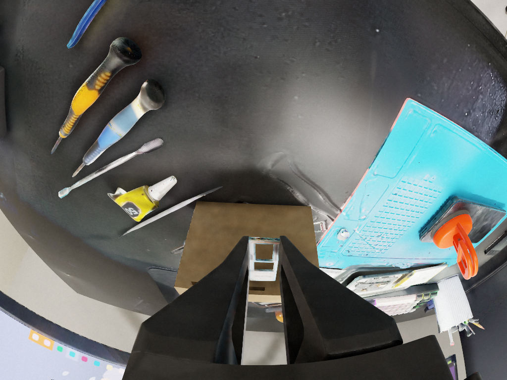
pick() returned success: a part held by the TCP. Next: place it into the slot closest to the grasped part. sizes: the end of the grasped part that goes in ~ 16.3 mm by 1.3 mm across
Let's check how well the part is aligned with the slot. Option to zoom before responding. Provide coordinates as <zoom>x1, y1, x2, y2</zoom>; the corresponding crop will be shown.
<zoom>200, 230, 300, 330</zoom>
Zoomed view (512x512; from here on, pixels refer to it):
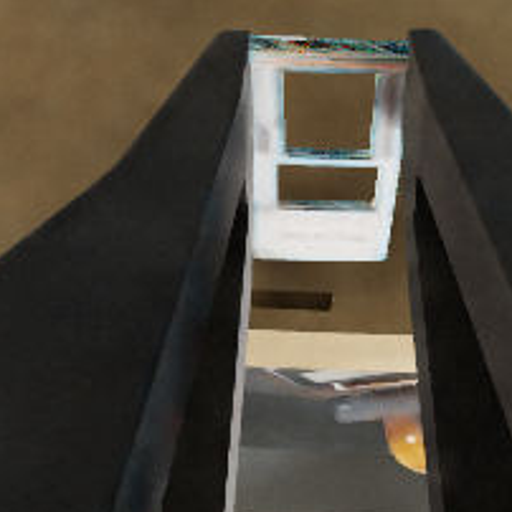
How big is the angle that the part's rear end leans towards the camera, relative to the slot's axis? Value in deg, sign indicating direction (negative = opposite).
-9.6
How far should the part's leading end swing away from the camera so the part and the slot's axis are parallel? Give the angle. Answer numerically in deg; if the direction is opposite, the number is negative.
9.6
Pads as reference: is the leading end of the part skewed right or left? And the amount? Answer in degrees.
Left, 2.4°
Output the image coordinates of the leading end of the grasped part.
[318, 257]
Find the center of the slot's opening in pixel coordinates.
[265, 299]
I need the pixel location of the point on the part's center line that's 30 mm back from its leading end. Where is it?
[332, 95]
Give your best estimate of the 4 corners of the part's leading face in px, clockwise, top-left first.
[252, 250], [383, 254], [384, 263], [251, 259]
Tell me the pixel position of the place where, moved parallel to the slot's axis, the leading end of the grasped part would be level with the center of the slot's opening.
[312, 306]
